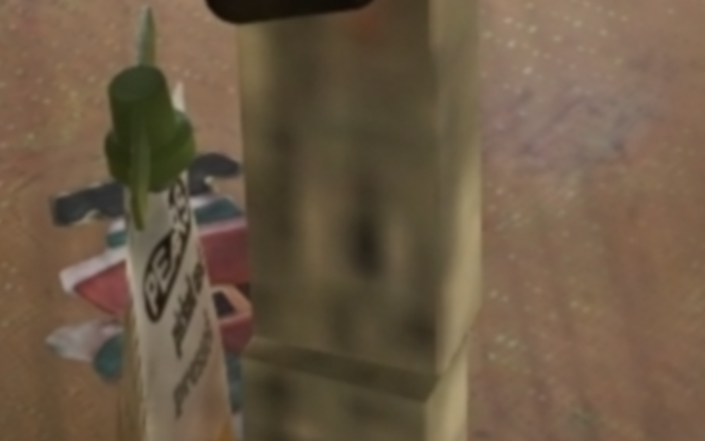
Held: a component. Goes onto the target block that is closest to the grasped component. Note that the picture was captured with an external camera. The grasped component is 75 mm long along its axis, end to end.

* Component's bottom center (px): (367, 321)
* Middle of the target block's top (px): (354, 342)
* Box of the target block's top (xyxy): [236, 283, 470, 403]
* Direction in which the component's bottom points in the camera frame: [0.02, 0.79, 0.61]
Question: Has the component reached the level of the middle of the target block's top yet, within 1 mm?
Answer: No
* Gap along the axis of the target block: 3.2 mm
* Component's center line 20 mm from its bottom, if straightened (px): (365, 193)
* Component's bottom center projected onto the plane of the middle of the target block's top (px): (368, 342)
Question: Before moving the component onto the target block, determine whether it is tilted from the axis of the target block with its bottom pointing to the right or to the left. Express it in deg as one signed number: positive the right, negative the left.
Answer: 1
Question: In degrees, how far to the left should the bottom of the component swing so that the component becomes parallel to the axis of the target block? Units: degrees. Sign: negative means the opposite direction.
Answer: 1
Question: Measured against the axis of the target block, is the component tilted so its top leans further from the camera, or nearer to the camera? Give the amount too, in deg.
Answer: 0 deg
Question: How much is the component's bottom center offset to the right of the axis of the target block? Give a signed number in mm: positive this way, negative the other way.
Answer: 1.7
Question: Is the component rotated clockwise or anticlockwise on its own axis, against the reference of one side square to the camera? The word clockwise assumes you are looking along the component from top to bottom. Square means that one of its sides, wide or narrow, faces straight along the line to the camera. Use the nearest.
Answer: Clockwise
